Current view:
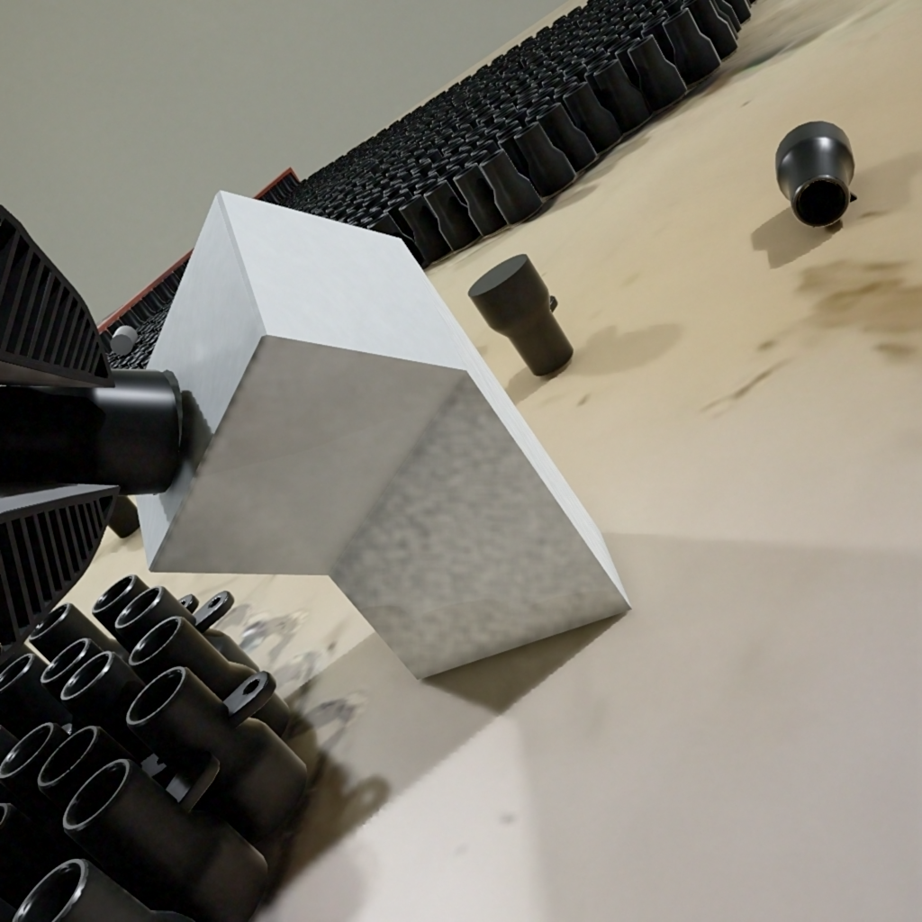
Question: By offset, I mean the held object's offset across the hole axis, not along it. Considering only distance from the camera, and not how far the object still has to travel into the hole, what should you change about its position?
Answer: Move it farther from the camera
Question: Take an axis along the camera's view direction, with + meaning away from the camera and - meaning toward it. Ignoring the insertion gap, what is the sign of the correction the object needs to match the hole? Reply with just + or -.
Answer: +
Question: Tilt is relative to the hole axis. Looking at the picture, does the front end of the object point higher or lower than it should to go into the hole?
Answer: higher
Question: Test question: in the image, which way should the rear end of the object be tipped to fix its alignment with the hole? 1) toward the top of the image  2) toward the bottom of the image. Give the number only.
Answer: 1
